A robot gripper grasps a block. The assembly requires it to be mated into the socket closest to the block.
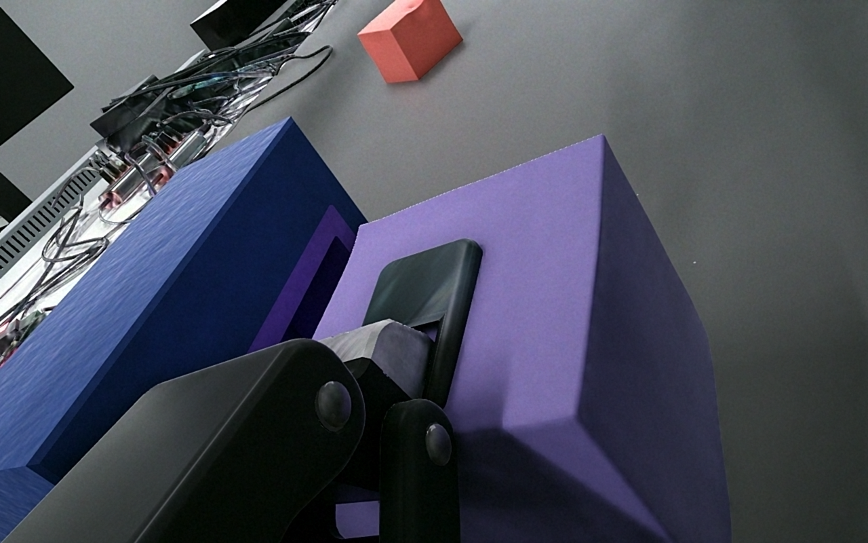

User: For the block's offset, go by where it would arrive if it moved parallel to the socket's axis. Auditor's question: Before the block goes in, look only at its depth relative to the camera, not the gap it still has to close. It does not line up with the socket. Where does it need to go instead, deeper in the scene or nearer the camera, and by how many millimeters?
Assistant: Deeper in the scene, 0.7 mm
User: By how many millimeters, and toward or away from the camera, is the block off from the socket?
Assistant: 0.7 mm toward the camera.
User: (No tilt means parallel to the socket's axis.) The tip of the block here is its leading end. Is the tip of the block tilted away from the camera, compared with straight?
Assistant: Yes
